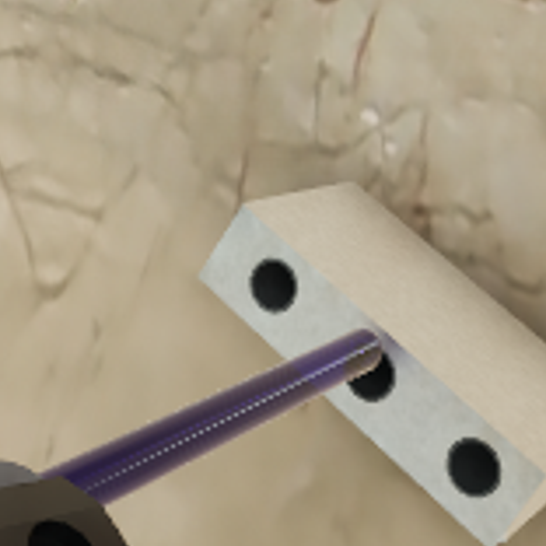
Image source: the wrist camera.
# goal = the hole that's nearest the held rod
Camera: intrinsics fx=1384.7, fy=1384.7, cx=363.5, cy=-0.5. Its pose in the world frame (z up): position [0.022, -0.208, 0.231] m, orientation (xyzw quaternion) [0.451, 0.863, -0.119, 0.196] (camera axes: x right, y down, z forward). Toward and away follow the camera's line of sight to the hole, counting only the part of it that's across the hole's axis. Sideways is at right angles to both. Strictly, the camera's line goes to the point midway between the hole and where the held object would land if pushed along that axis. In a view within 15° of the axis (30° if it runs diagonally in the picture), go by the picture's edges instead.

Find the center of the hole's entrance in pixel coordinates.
[369, 373]

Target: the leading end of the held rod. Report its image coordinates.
[369, 345]

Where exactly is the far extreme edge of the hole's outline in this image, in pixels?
[350, 382]

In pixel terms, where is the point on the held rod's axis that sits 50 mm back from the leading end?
[192, 431]

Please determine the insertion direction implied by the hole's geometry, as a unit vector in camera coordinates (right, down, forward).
[0.45, 0.03, 0.89]

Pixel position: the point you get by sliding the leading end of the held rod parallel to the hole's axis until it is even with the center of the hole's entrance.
[372, 344]

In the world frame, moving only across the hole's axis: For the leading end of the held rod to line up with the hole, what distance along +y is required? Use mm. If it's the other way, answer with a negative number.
+2.1

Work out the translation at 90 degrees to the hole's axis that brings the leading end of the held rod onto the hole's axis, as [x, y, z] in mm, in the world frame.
[3.8, 2.1, 0.0]

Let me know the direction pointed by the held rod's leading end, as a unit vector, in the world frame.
[0.00, -0.02, -1.00]

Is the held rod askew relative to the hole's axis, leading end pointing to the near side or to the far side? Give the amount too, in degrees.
far side, 1°

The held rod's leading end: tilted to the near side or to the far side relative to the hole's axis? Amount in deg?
far side, 1°

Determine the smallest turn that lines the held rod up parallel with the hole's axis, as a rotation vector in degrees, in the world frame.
[1, 0, 0]

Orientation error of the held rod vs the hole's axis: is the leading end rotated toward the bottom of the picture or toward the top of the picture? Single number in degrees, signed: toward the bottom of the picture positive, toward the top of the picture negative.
-1

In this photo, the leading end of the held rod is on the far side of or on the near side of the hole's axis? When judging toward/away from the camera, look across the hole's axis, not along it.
near side

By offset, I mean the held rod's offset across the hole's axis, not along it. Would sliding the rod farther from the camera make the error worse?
No

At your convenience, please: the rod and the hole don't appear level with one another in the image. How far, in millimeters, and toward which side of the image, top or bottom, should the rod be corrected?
Toward the bottom, 3.7 mm

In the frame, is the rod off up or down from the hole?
up
